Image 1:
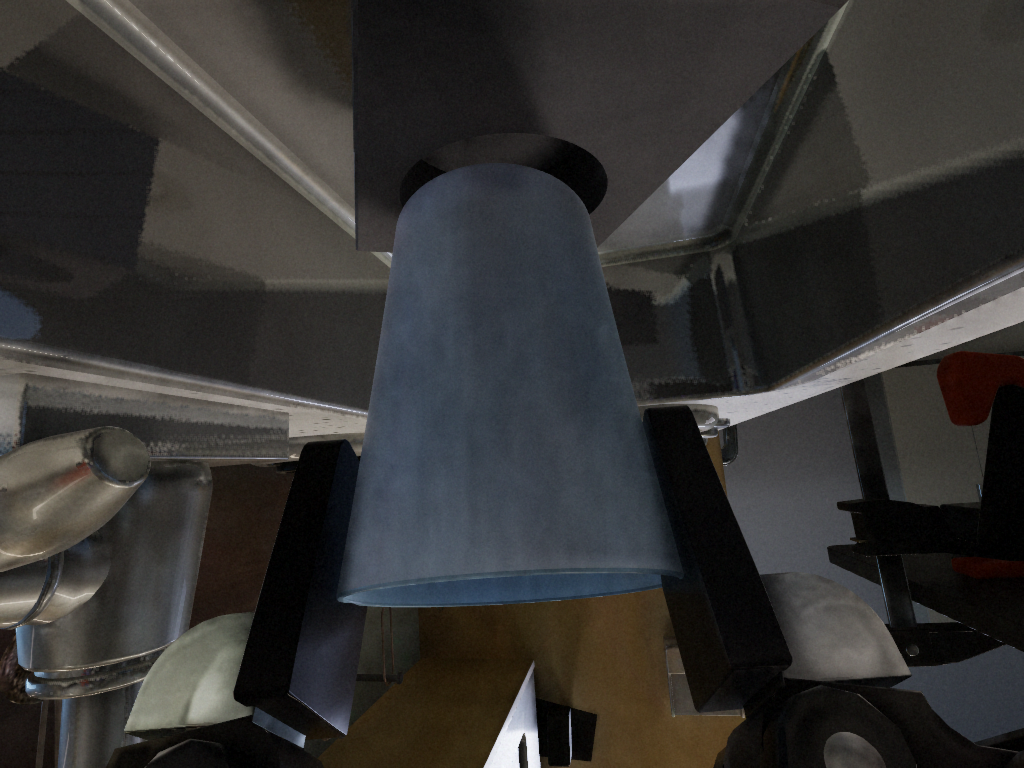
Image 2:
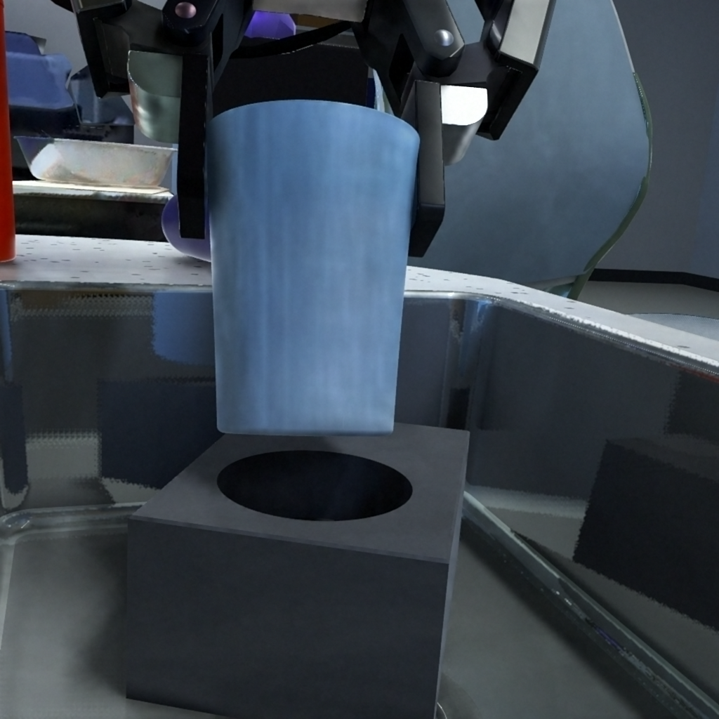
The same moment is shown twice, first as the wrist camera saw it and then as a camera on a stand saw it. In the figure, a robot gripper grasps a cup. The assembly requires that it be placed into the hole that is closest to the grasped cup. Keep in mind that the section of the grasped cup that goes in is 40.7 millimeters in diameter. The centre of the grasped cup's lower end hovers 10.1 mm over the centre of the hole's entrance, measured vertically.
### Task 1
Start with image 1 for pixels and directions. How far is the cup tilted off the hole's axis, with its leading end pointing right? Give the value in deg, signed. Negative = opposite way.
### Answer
0.6
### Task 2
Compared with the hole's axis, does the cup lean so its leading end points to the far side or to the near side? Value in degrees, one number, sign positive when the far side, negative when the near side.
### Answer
16.5
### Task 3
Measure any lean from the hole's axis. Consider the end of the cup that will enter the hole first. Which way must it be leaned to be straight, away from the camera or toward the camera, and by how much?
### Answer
Toward the camera, 16.5°
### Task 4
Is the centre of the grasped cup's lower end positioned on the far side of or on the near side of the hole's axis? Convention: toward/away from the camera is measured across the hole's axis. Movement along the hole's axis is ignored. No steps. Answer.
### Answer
near side
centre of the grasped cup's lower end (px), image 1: [494, 238]
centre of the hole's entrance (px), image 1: [504, 198]
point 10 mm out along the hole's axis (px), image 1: [507, 243]
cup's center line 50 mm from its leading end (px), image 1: [507, 481]
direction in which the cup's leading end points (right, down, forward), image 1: [-0.06, -0.90, 0.44]
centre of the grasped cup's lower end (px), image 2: [305, 434]
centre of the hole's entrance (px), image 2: [315, 481]
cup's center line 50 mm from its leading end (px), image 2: [311, 211]
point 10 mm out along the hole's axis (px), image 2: [318, 438]
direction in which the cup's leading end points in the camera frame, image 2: [-0.02, 1.00, -0.07]
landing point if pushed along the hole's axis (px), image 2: [303, 476]
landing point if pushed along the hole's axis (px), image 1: [491, 192]
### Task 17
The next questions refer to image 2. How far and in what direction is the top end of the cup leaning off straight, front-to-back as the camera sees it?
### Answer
16.4° away from the camera
